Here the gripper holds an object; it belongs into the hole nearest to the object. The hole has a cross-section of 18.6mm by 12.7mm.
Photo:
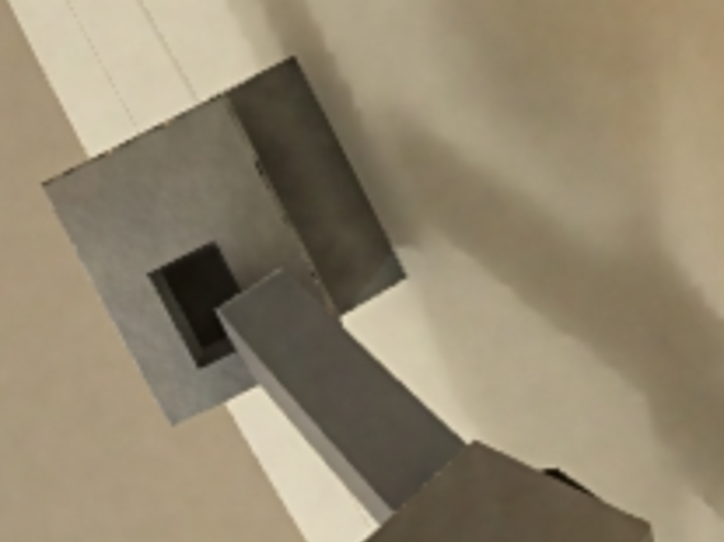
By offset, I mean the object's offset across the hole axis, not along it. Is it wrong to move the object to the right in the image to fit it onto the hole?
Yes

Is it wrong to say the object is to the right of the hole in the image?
No

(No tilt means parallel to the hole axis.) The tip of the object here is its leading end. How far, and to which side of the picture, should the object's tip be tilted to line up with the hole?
24.1° to the right

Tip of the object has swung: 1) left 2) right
1

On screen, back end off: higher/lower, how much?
Lower, 15.6°

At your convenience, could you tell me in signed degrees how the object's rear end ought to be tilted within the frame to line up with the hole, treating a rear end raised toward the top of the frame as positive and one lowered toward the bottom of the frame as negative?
+15.6°

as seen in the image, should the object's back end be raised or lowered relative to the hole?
it should be raised.
